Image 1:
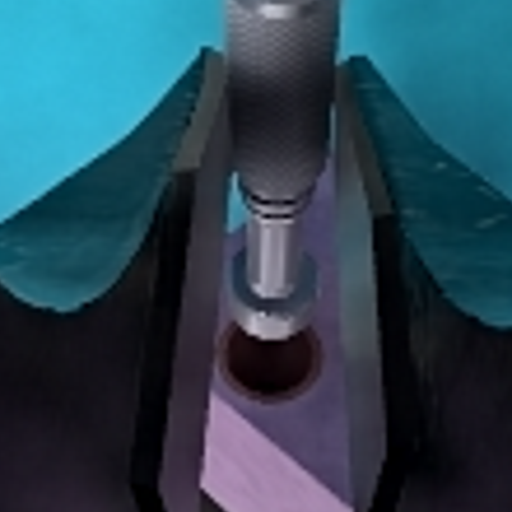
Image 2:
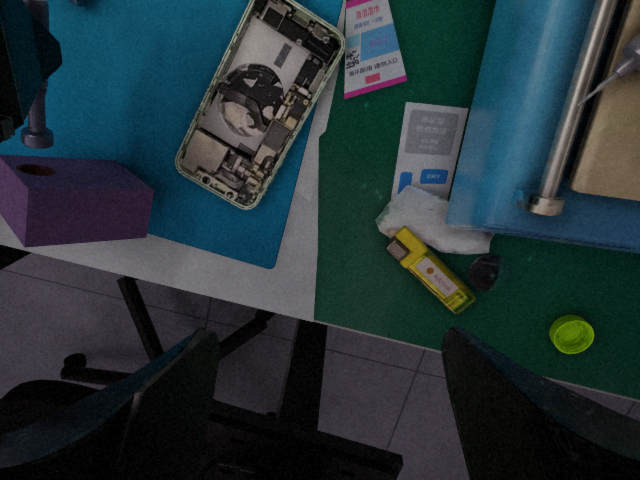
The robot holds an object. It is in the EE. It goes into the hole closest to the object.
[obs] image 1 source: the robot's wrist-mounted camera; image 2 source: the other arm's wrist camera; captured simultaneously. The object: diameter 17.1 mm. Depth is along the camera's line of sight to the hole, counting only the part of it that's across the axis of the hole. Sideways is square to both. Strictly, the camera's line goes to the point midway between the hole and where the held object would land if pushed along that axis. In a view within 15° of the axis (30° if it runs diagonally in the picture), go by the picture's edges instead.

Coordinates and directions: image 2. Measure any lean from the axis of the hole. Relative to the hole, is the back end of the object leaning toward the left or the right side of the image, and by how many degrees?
Toward the left side, 5 degrees
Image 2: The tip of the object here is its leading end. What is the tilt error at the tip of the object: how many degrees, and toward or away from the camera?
7° away from the camera
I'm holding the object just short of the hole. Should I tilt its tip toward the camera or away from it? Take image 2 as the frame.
Toward the camera.
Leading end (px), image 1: (272, 299)
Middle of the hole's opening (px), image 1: (269, 354)
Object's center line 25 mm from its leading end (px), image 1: (275, 223)
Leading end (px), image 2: (37, 143)
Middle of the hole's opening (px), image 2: (36, 169)
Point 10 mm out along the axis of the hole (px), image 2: (37, 154)
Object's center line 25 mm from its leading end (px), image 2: (36, 104)
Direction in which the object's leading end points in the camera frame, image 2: [-0.26, 0.83, 0.49]
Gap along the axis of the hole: 17.4 mm
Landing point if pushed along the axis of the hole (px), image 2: (36, 170)
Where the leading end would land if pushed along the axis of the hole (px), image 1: (269, 355)
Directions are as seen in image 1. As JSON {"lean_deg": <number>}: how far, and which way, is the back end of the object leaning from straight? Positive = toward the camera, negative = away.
{"lean_deg": 9}
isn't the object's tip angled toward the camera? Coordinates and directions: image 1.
no
